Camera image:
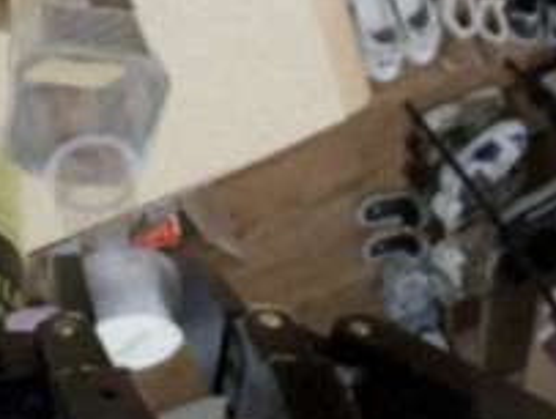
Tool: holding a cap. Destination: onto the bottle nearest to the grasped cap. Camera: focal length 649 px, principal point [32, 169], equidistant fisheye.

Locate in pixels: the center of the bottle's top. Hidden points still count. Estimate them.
[99, 215]
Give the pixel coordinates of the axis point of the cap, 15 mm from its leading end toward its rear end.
[125, 325]
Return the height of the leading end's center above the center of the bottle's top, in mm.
25.7
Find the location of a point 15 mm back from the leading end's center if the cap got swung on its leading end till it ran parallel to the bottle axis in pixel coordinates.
[125, 321]
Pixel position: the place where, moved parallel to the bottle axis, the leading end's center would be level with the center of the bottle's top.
[110, 221]
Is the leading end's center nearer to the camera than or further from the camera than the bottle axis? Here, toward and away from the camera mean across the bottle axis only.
Further
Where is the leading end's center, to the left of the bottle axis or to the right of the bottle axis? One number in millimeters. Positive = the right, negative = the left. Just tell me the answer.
3.2
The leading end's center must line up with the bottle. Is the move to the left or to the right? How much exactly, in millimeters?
3.2 mm left
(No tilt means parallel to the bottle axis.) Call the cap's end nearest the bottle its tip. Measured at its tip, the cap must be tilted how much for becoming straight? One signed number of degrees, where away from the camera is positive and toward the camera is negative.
+7°
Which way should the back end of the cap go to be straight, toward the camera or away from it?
Toward the camera, by 7°.
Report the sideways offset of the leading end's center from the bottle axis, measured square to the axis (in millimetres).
4.6
